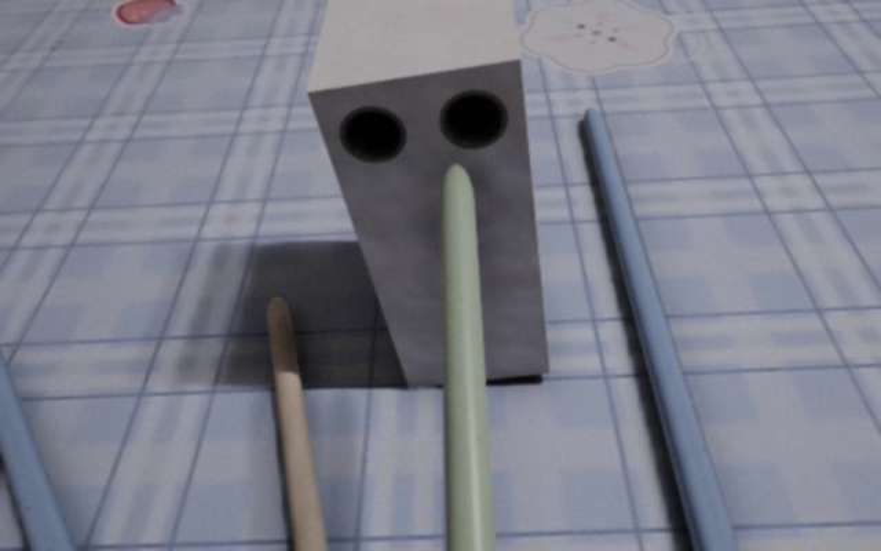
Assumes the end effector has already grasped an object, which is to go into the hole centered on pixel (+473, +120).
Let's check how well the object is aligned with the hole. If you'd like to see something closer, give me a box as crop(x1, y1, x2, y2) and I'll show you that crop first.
crop(340, 80, 600, 340)
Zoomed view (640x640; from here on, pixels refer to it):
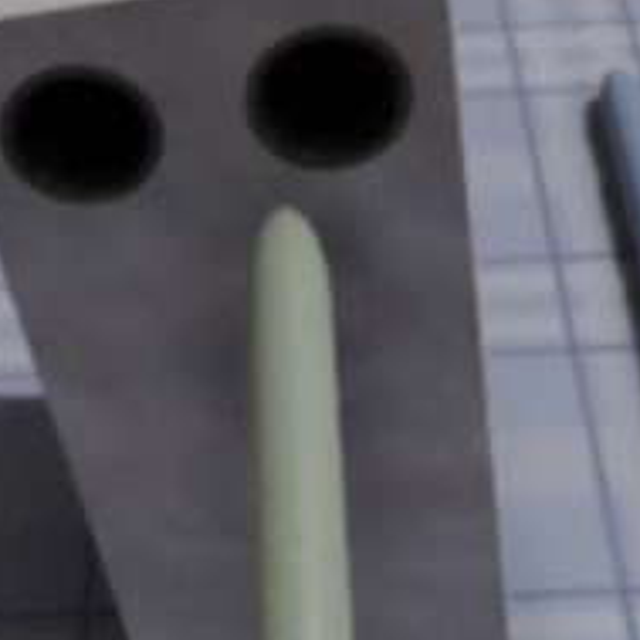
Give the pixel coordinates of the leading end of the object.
x=284, y=211
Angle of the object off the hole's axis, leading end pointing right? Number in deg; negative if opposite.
0
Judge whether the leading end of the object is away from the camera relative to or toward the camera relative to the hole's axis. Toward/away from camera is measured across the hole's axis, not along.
away
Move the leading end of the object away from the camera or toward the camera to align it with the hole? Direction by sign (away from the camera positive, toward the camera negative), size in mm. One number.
-7.0
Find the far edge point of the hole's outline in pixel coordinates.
x=330, y=159
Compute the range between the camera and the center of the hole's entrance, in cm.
10.7 cm
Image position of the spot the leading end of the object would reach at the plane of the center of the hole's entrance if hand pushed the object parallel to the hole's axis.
x=283, y=197
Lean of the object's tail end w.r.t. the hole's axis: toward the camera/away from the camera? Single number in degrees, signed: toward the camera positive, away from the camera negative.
-14
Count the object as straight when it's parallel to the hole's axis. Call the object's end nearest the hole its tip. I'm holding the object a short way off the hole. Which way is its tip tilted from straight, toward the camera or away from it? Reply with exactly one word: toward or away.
toward
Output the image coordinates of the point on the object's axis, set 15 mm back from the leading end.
x=292, y=409
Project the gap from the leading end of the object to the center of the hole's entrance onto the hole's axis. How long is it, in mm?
1.6 mm
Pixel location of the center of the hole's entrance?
x=328, y=100
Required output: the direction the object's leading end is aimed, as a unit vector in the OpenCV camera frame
[-0.02, -0.86, 0.51]
